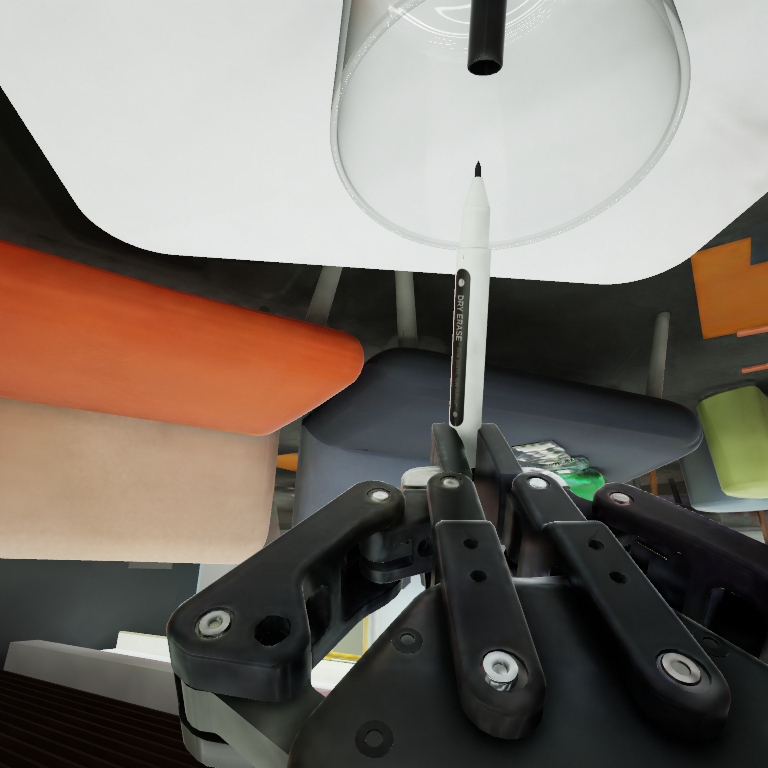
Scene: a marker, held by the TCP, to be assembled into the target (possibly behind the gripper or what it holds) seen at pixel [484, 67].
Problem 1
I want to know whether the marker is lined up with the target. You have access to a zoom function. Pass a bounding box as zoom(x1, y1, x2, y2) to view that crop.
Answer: zoom(310, 40, 610, 340)
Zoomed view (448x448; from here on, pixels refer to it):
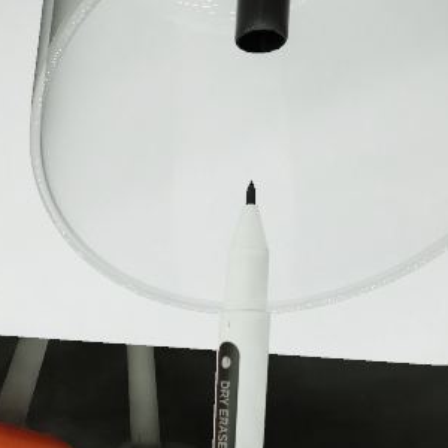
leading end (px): (251, 178)
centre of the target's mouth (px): (260, 41)
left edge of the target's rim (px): (238, 42)
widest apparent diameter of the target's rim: 46 px
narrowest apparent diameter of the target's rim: 22 px
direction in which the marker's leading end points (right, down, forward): [0.02, -0.98, -0.20]
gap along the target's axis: 25.4 mm
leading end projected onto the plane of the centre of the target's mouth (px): (259, 42)

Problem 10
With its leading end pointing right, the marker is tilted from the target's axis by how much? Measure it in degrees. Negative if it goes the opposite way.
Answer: 0

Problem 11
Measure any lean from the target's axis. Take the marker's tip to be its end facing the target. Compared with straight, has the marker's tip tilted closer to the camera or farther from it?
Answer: Closer to the camera.

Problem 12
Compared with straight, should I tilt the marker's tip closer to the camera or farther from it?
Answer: Farther from the camera.
